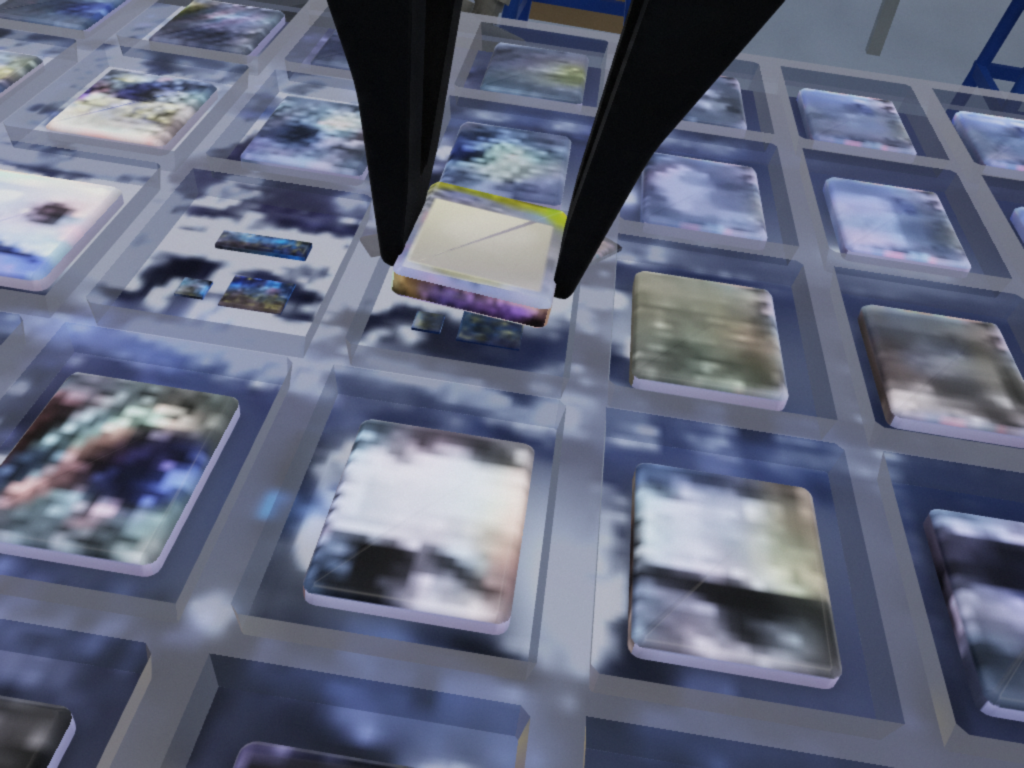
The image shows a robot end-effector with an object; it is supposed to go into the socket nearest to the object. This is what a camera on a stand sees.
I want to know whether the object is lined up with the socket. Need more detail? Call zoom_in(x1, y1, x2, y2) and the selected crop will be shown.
zoom_in(220, 10, 710, 500)
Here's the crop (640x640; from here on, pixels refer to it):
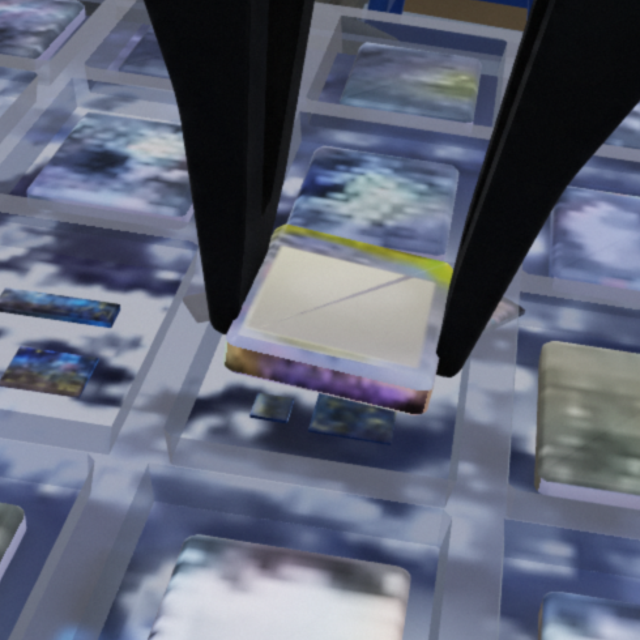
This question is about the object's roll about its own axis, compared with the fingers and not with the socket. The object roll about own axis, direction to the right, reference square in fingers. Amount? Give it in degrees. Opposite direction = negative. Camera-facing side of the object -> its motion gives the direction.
0.2
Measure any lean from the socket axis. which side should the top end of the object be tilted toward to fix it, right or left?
left
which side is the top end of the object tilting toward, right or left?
right
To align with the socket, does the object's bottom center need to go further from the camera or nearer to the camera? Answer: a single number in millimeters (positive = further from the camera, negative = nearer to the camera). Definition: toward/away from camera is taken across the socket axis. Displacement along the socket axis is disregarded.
-0.6
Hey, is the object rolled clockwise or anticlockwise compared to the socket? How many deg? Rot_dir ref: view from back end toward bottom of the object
1.2° clockwise
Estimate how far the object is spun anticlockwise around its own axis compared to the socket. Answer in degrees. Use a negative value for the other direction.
-1.2
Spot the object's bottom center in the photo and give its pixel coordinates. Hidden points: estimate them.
x=343, y=330
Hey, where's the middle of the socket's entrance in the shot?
x=336, y=352
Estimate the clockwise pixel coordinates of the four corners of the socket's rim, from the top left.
x=240, y=248, x=479, y=285, x=457, y=481, x=159, y=434
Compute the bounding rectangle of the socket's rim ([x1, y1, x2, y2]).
[159, 248, 479, 481]
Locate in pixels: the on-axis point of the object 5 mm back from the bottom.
x=349, y=298
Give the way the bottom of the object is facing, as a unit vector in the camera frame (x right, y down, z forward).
[-0.19, 0.75, 0.63]
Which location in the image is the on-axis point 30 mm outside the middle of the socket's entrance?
x=356, y=144
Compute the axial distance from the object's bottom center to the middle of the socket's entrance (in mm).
3.2
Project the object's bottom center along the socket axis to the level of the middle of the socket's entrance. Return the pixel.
x=341, y=350
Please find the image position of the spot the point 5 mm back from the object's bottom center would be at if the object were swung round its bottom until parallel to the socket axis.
x=346, y=298
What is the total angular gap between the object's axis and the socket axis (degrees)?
4.9
